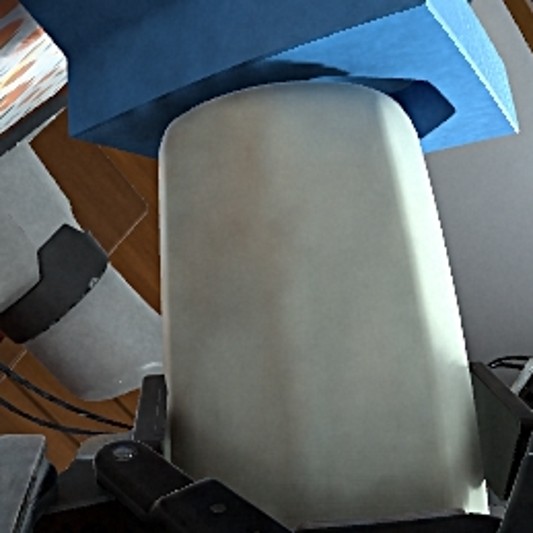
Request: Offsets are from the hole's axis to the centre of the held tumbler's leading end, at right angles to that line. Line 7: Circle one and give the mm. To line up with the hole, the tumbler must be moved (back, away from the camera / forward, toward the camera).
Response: Back, away from the camera, 13 mm
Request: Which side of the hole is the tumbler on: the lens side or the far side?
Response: the lens side
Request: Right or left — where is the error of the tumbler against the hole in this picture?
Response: Left
